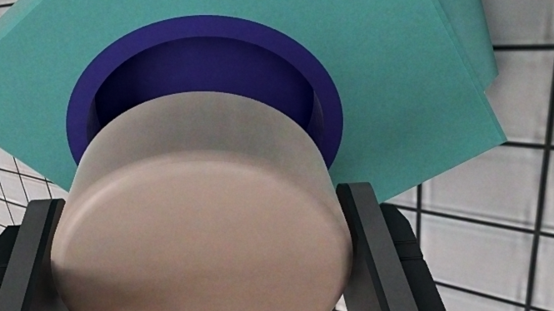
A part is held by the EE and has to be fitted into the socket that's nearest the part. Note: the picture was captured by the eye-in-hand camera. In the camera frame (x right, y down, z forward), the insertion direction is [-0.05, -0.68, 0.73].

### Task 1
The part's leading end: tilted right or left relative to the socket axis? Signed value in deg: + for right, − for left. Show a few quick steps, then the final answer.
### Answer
Leading end at [203, 203]
20 mm back along its center line: [204, 261]
If it were straight, that would be at [205, 268]
The difference has a component of 0.5 px left
At about 4.51 px/mm, that's 0.5 / 4.51 = 0.1 mm
Its rear end leans asin(0.1 / 20) = 0° that way
=> 0
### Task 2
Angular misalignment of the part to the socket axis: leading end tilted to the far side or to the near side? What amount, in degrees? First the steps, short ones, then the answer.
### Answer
If it were straight, the part would be seen about 47° from end-on
It's seen about 40° from end-on
Its rear end leans 47 - 40 = 7° to the near side, so its leading end points to the far side
=> far side, 7°
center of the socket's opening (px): [206, 143]
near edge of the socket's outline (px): [204, 36]
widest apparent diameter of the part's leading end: 254 px
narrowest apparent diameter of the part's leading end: 195 px
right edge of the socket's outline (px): [322, 140]
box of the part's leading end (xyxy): [75, 90, 328, 286]
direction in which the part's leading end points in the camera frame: [-0.05, -0.58, 0.81]
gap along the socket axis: 22.4 mm
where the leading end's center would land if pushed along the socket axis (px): [202, 146]
